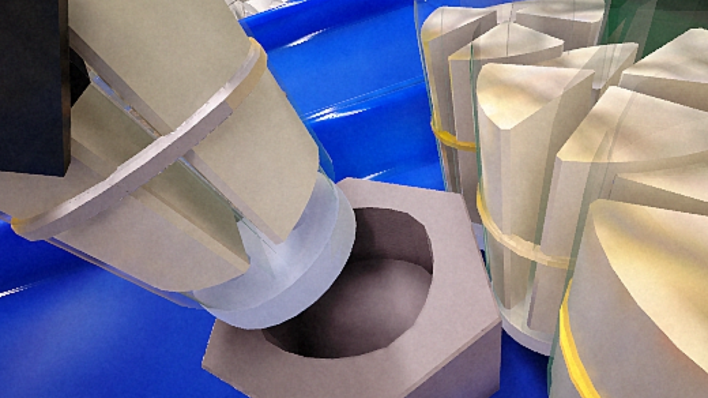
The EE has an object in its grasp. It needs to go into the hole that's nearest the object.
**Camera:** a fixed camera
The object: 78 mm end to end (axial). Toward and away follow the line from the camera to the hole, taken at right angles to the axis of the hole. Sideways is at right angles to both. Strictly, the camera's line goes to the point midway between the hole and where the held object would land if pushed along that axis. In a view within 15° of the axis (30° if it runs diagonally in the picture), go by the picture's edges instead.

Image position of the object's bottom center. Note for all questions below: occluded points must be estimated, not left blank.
(285, 253)
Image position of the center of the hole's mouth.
(343, 270)
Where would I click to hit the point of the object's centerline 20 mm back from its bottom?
(220, 193)
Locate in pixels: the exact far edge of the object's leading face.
(264, 213)
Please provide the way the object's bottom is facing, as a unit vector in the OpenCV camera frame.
[0.38, 0.57, 0.72]
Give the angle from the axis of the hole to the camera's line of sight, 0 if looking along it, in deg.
41 deg
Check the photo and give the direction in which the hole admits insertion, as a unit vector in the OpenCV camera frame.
[0.23, 0.65, 0.72]
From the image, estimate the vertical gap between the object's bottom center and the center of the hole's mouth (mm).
8 mm
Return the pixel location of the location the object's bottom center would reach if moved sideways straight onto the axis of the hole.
(332, 248)
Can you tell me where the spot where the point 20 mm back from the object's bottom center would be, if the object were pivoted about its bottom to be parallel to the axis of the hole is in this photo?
(237, 185)
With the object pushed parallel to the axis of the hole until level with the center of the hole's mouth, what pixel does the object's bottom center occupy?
(300, 273)
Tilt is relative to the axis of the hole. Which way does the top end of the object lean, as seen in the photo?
Left
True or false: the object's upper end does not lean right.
true
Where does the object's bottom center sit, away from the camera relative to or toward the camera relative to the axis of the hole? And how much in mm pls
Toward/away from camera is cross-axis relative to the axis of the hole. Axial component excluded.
away, 7 mm
